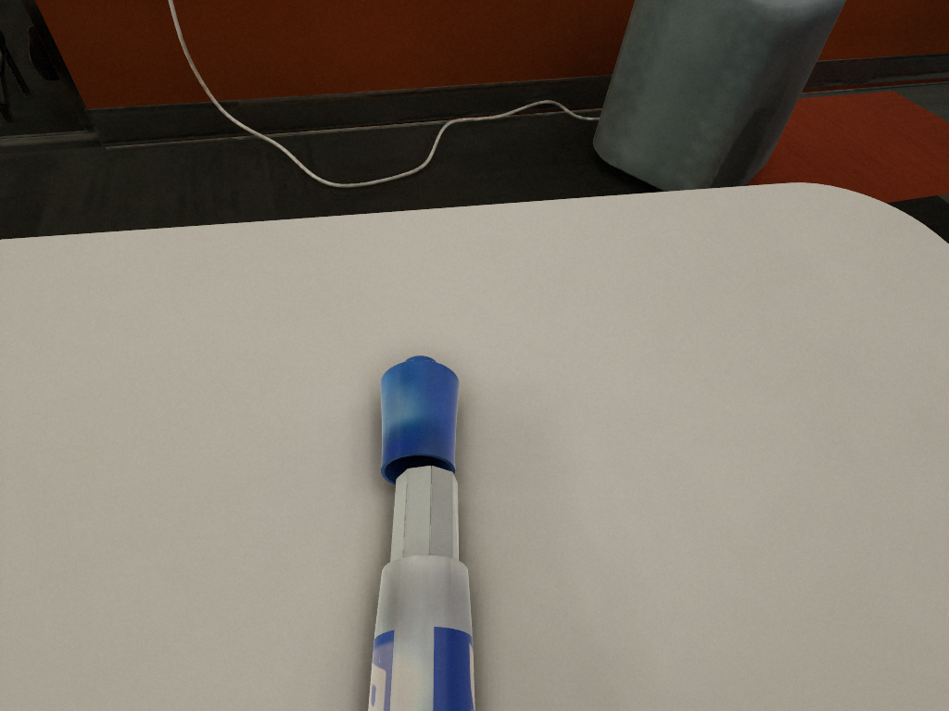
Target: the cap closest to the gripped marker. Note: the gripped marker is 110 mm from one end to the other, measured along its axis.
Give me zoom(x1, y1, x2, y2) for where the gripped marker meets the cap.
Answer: zoom(300, 371, 640, 711)
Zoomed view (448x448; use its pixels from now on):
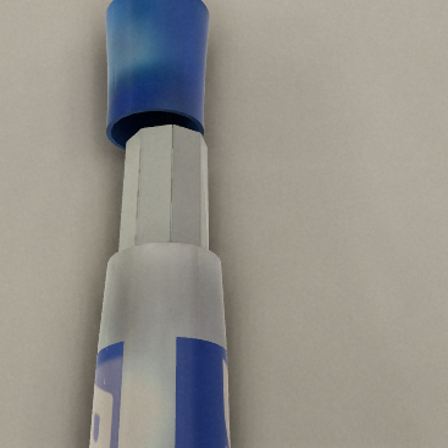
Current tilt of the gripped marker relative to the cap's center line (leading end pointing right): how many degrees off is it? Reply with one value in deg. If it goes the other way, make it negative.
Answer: 0.7
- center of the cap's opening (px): (155, 133)
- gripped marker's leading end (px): (167, 145)
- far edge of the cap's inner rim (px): (155, 153)
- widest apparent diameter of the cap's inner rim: 88 px
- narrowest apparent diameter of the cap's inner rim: 41 px
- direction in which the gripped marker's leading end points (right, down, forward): [-0.04, -0.74, 0.67]
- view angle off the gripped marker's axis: 60.9 degrees
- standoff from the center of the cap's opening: 2.3 mm
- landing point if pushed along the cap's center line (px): (167, 131)
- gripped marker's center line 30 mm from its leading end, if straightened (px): (164, 352)
